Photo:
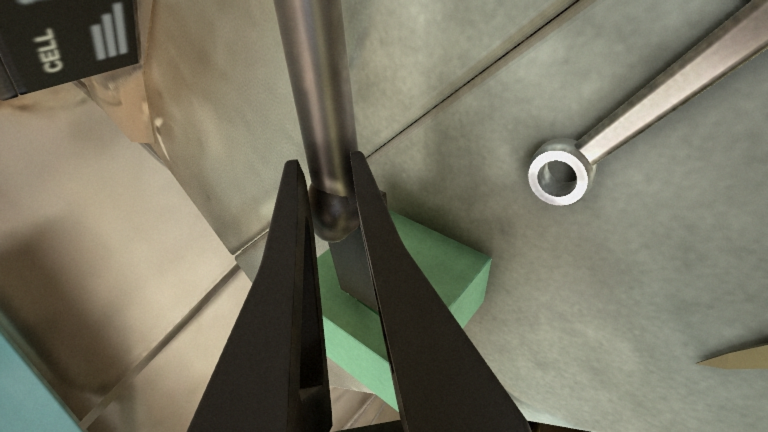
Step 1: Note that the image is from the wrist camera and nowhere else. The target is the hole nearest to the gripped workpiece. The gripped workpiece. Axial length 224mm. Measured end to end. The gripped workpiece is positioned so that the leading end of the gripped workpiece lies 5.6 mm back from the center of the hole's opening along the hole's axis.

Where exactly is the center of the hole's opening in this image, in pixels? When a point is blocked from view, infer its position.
[367, 302]
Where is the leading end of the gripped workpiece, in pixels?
[367, 304]
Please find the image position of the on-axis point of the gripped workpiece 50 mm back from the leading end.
[351, 209]
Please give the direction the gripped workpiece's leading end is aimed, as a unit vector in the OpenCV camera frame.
[0.09, 0.78, 0.62]
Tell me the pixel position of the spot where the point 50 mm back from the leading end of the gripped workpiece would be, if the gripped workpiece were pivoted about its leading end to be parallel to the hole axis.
[359, 208]
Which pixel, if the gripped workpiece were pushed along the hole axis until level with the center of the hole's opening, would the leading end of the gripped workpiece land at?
[368, 313]
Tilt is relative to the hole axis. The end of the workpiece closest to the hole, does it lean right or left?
It leans right.
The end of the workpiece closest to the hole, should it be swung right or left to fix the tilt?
It should be swung left.
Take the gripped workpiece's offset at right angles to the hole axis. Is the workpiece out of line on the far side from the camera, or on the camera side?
On the camera side, 5.9 mm.
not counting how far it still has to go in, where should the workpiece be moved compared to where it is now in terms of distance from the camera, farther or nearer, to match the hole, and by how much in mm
farther, 5.9 mm
